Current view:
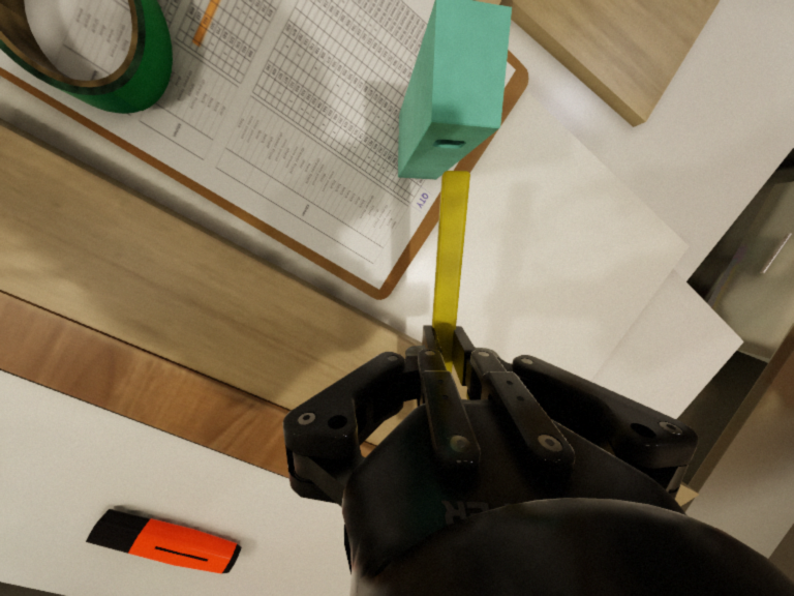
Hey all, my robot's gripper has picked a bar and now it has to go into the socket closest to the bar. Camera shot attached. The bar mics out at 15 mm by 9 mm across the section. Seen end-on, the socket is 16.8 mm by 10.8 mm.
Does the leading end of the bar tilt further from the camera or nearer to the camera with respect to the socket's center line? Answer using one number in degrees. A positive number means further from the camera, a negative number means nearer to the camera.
-3
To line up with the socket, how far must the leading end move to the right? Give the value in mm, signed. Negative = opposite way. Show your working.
Leading end at [456, 171], socket at [449, 144]
Gap along the axis ≈ 13.4 mm
Pushed straight in, it lands at [457, 144]
Its miss has a component of 8.9 px to the right
Scale that way ≈ 1.9 px/mm
Offset = 8.9 / 1.9 = 4.7 mm
=> -4.7
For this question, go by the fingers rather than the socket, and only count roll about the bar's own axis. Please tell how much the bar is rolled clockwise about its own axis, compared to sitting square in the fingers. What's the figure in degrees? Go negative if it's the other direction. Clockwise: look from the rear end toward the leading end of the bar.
-1
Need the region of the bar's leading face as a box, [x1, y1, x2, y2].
[442, 169, 470, 173]
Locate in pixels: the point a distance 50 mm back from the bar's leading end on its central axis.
[448, 262]
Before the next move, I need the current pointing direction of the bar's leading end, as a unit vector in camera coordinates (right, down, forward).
[0.02, -0.96, -0.27]
